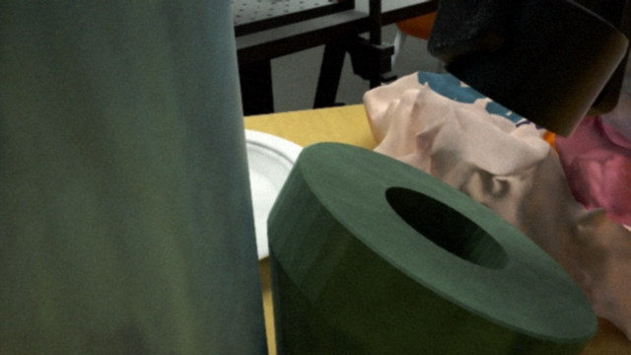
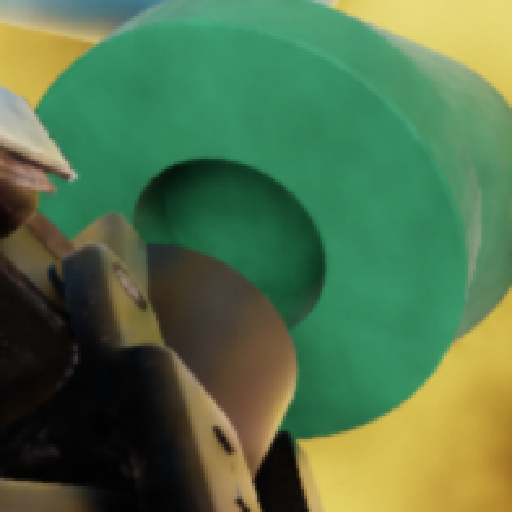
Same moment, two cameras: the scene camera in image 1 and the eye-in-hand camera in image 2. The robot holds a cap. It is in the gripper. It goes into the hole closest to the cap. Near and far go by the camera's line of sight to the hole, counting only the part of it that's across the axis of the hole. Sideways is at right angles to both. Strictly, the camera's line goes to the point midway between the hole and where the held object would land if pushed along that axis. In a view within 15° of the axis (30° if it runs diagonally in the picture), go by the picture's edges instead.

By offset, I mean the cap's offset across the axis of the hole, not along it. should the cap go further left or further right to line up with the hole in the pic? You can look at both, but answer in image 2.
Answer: further left

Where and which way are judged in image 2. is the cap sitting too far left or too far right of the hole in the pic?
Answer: too far right

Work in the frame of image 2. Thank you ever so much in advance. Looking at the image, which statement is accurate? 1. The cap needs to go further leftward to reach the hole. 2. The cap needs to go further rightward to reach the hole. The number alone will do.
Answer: 1

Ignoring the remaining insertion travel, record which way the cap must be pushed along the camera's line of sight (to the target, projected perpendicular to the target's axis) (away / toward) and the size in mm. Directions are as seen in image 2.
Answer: Away, 6.2 mm

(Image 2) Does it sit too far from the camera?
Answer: No.
